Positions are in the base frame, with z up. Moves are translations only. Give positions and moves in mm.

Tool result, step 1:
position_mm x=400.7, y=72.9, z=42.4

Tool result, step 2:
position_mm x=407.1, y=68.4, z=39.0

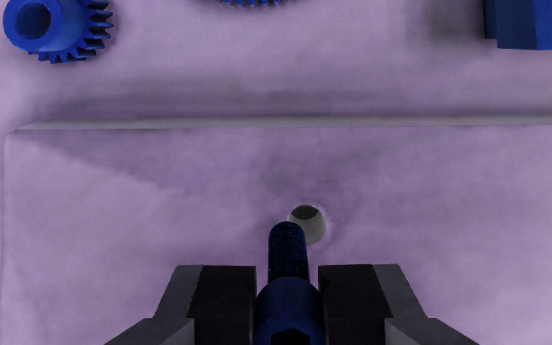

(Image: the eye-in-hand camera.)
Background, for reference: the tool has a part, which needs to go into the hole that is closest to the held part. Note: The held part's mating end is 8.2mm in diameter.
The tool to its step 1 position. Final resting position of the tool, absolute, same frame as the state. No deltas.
x=400.7, y=72.9, z=42.4
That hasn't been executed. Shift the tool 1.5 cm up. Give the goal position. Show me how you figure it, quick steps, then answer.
Now at x=407.1, y=68.4, z=39.0
Move by x=0.0, y=0.0, z=15.0
x: 407.1 + 0.0 = 407.1
y: 68.4 + 0.0 = 68.4
z: 39.0 + 15.0 = 54.0
Final answer: x=407.1, y=68.4, z=54.0
